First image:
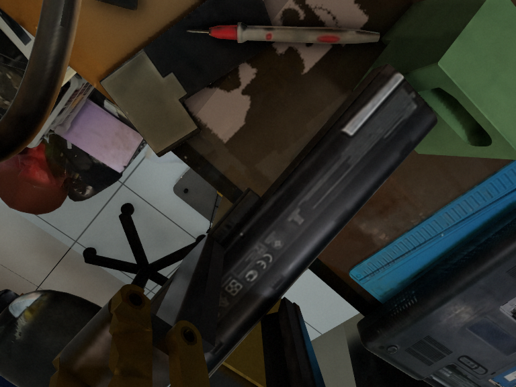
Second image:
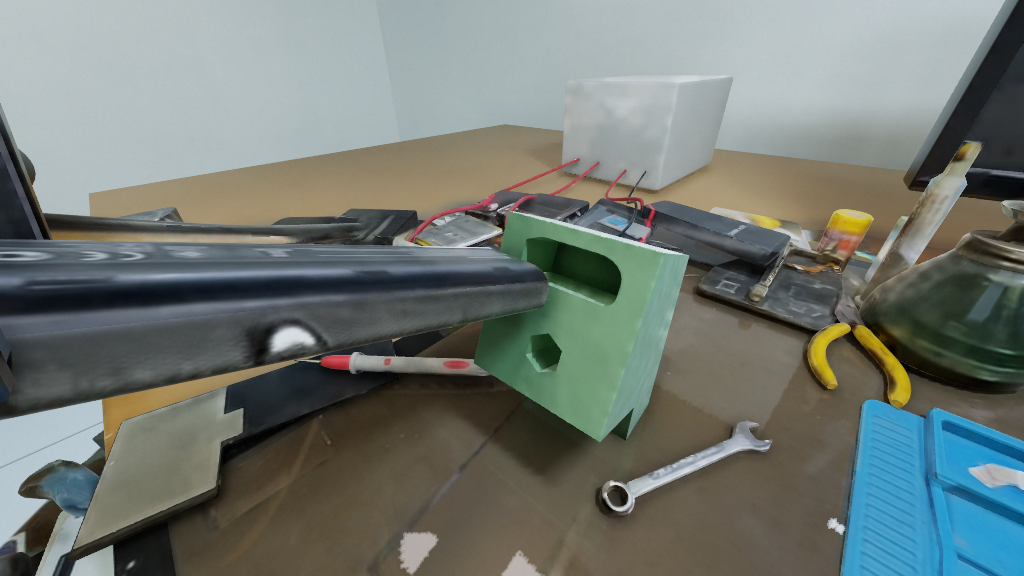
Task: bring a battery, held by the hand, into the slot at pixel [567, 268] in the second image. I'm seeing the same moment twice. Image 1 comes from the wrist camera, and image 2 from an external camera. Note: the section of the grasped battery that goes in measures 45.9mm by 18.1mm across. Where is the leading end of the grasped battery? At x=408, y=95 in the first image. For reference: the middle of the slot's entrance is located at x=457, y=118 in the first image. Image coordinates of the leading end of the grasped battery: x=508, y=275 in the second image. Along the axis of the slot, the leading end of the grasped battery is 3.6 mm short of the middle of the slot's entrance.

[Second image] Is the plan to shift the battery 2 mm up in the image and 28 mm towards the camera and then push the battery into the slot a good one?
Not yet. Tilt the battery's back end 4 degrees towards the camera, pivoting on its leading end. Then make that move, and guide it straight in.
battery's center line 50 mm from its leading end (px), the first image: x=347, y=164
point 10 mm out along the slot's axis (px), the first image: x=446, y=133
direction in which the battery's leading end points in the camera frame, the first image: [0.66, -0.75, -0.05]
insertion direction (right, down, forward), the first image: [0.61, -0.79, -0.02]
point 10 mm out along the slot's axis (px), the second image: x=555, y=268
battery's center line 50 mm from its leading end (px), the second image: x=414, y=281
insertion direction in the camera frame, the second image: [0.59, -0.05, 0.80]
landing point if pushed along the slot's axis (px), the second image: x=513, y=274
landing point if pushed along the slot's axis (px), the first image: x=412, y=90
